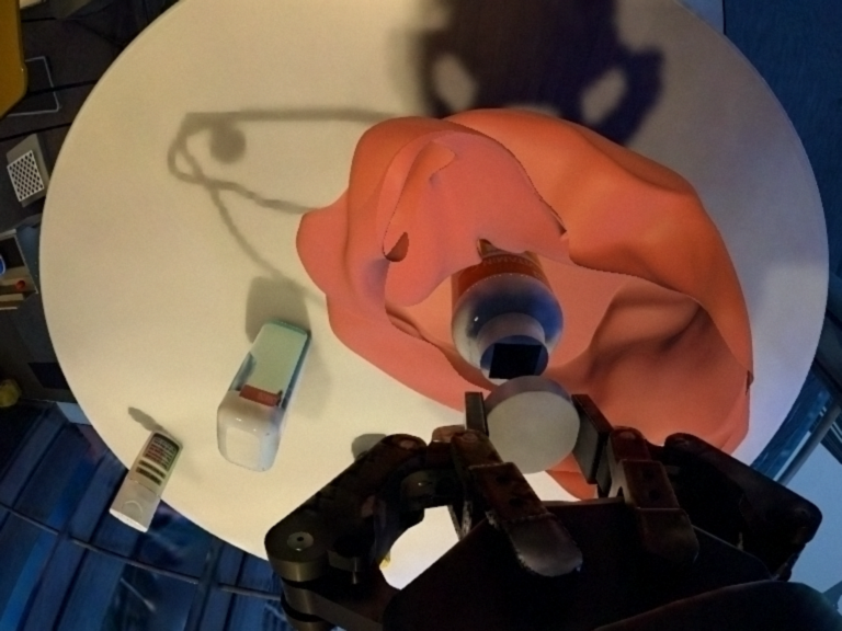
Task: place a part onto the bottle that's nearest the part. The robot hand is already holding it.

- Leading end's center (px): [526, 418]
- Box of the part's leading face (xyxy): [478, 375, 573, 457]
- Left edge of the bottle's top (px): [480, 369]
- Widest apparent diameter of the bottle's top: 69 px
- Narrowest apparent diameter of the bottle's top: 51 px
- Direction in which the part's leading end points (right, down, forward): [0.08, -0.30, 0.95]
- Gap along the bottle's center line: 27.7 mm
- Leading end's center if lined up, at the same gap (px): [523, 408]
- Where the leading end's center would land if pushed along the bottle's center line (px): [517, 372]

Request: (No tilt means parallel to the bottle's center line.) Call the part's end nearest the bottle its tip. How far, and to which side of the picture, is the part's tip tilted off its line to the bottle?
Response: 3° to the left

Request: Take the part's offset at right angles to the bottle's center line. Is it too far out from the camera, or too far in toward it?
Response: Too far out from the camera, 6.5 mm.

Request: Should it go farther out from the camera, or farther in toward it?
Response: Farther in toward the camera, 6.5 mm.

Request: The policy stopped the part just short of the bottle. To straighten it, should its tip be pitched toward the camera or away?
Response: Its tip should be pitched toward the camera.

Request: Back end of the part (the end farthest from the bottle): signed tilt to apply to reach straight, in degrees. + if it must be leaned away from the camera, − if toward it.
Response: 18°
